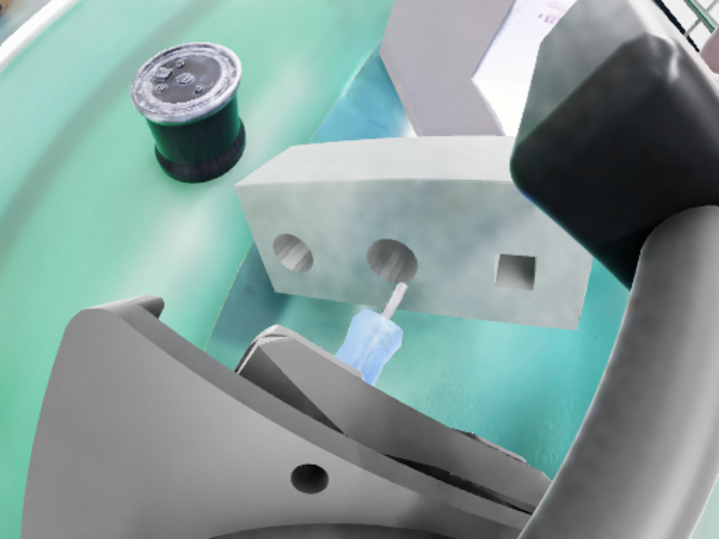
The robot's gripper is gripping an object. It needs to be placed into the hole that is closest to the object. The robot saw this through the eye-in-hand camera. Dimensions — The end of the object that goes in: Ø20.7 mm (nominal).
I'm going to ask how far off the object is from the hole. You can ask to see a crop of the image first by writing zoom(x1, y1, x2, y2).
zoom(330, 230, 520, 420)
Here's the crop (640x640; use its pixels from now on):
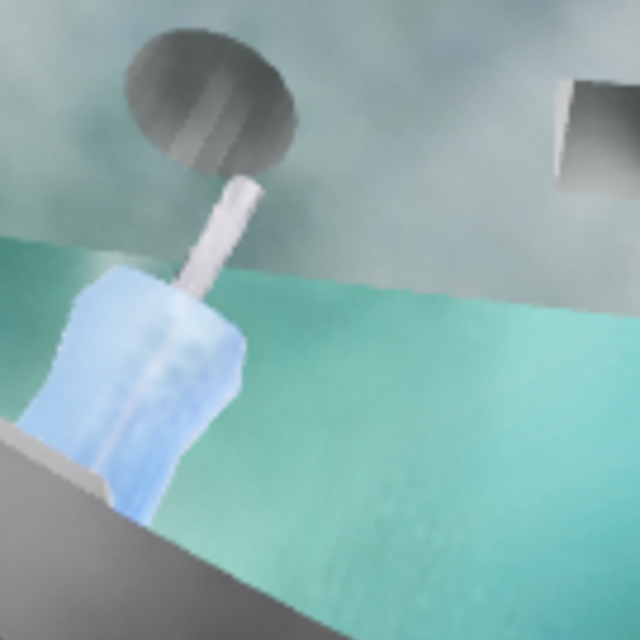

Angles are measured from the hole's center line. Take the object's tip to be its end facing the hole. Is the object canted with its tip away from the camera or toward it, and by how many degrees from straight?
Tip toward the camera, 30°

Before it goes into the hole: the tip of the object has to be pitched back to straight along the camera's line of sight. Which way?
Away from the lens
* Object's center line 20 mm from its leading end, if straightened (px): (188, 305)
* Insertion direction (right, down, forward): [0.39, -0.59, 0.70]
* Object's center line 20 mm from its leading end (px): (161, 336)
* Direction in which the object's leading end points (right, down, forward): [0.50, -0.83, 0.25]
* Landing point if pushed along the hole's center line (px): (264, 150)
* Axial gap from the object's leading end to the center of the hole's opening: 6.4 mm
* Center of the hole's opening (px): (209, 106)
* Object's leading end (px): (248, 184)
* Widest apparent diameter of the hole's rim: 182 px
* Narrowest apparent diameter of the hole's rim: 136 px

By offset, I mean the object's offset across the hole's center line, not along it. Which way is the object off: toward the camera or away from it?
Away from the camera, 2.1 mm.

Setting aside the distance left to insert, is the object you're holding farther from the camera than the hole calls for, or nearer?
Farther
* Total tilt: 30°
